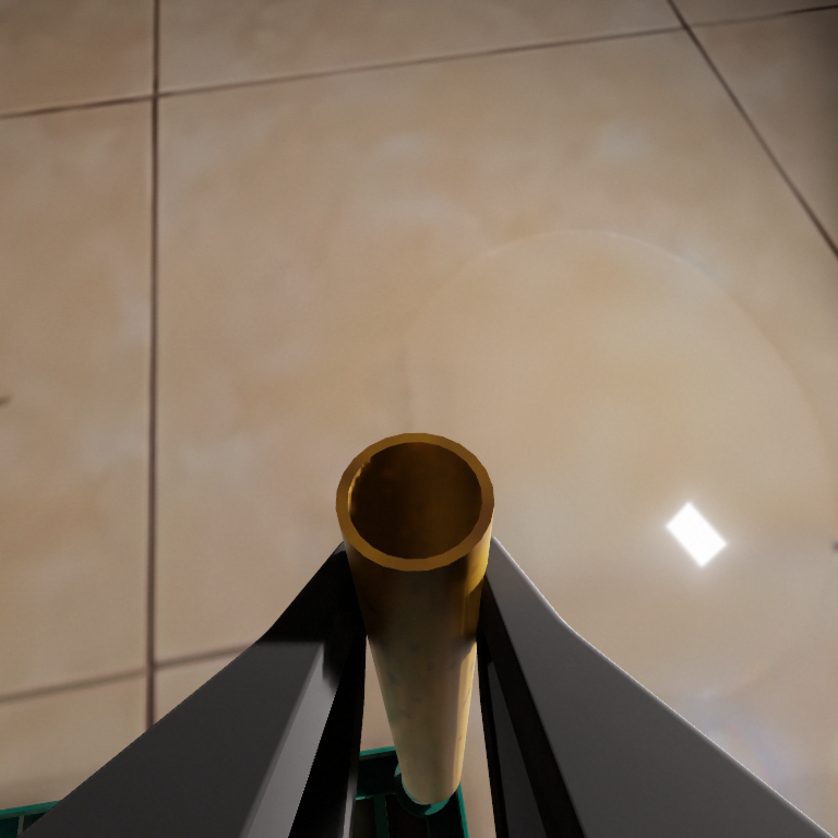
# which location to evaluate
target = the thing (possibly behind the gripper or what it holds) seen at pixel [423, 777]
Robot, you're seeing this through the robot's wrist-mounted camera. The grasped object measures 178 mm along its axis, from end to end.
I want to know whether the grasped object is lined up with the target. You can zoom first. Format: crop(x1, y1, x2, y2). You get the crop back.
crop(380, 720, 490, 830)
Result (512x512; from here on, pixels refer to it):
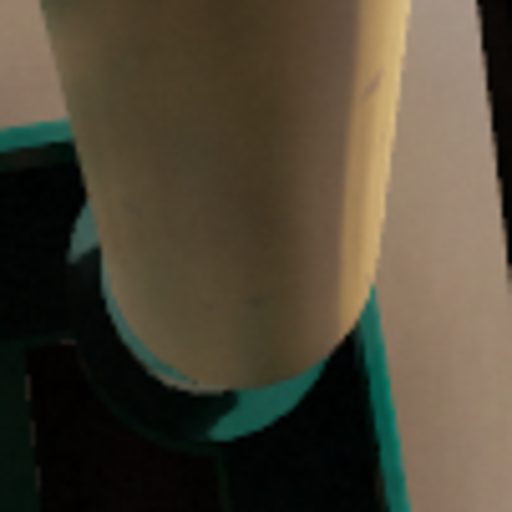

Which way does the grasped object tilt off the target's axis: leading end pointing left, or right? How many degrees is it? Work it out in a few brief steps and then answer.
Leading end at (240, 233)
50 mm back along its center line: (230, 71)
If it were straight, that would be at (238, 181)
The difference has a component of 7.5 px left
At about 17.28 px/mm, that's 7.5 / 17.28 = 0.4 mm
Its upper end leans asin(0.4 / 50) = 0° that way
So: 0 degrees

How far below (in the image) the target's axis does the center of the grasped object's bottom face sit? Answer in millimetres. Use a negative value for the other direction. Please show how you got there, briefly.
Leading end at (240, 233), target at (202, 266)
Gap along the axis ≈ 23.0 mm
Pushed straight on, it lands at (241, 250)
Its miss has a component of 16.1 px up in the image
Scale that way ≈ 14.6 px/mm
Offset = 16.1 / 14.6 = 1.1 mm
So: -1.1

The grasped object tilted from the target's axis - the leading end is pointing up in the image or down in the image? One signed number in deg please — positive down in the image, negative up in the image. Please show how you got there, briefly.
Leading end at (240, 233)
50 mm back along its center line: (230, 71)
If it were straight, that would be at (238, 181)
The difference has a component of 111.1 px up in the image
At about 19.05 px/mm, that's 111.1 / 19.05 = 5.8 mm
Its upper end leans asin(5.8 / 50) = 7° that way, so its leading end points down in the image
So: +7
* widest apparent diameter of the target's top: 227 px
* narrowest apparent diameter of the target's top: 202 px
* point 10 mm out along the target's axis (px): (200, 260)
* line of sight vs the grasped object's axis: 10 degrees
